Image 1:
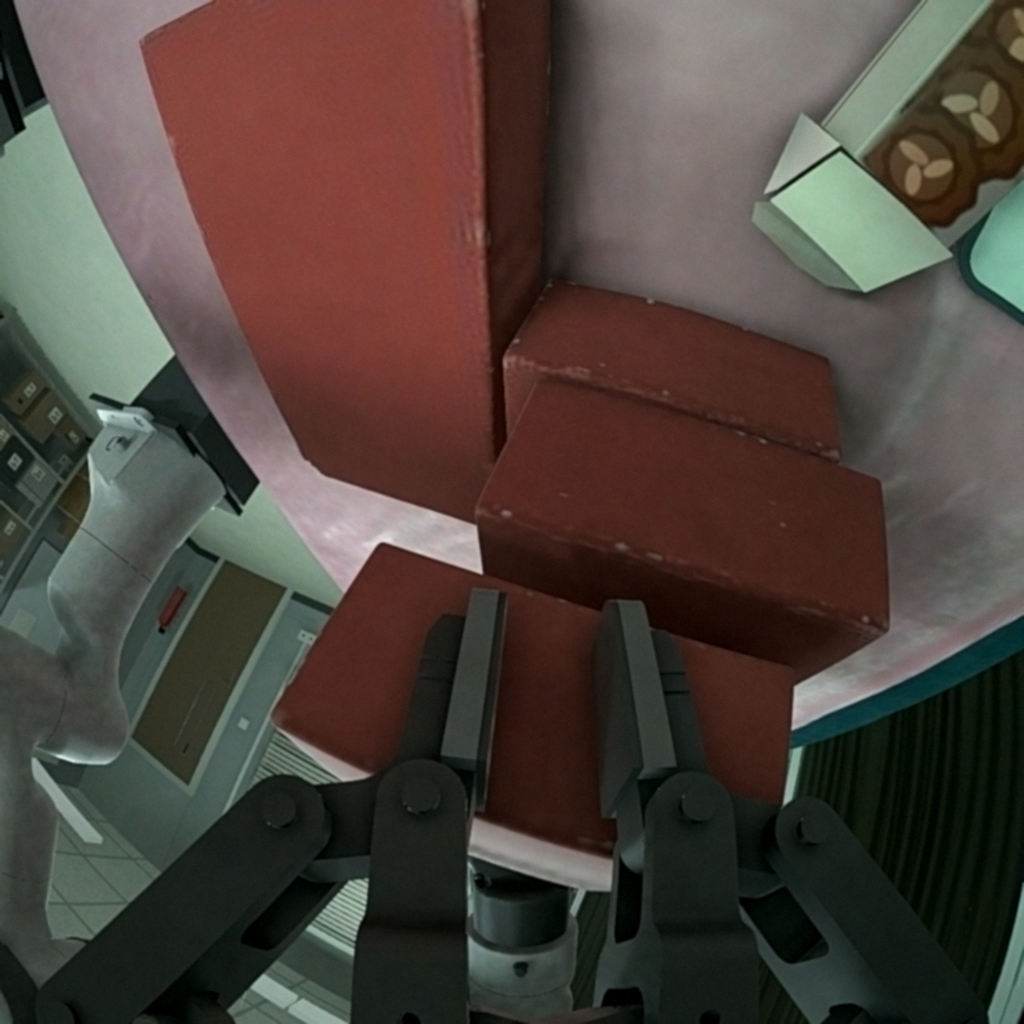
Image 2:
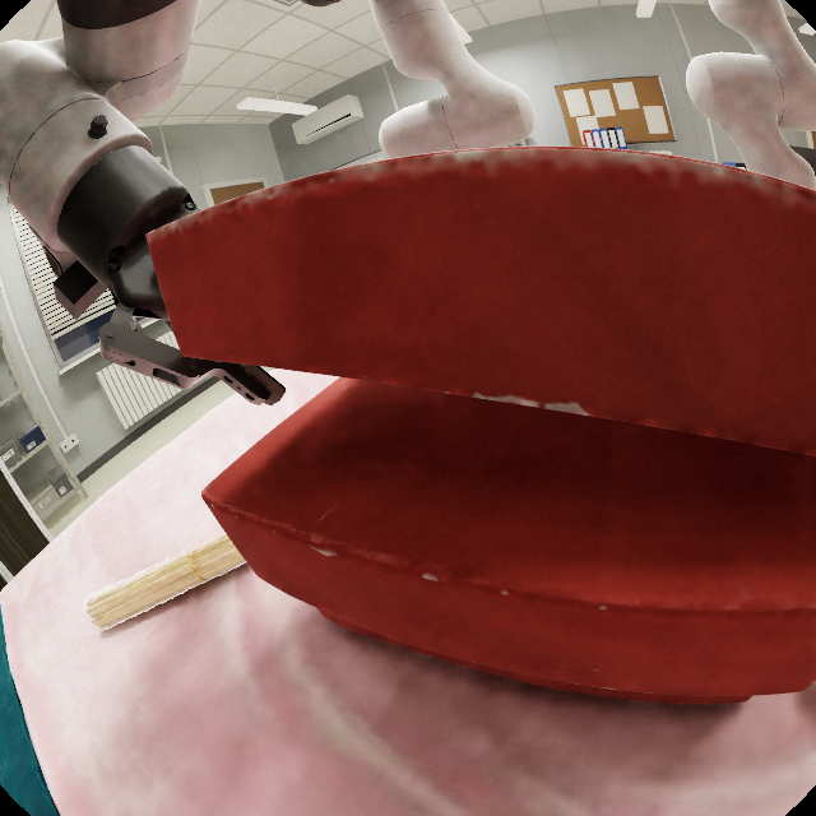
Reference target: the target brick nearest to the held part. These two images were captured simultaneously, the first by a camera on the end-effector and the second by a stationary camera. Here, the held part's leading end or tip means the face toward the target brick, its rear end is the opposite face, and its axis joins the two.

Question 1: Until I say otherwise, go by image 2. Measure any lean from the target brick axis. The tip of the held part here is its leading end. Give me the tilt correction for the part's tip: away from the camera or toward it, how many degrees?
Toward the camera, 4°
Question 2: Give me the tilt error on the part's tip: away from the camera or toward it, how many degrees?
Away from the camera, 4°
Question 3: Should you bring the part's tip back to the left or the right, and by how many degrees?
The right, 9°
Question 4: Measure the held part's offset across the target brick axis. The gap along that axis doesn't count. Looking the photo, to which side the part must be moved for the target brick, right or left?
Left
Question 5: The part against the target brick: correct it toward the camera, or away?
toward the camera
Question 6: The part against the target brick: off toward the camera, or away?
away
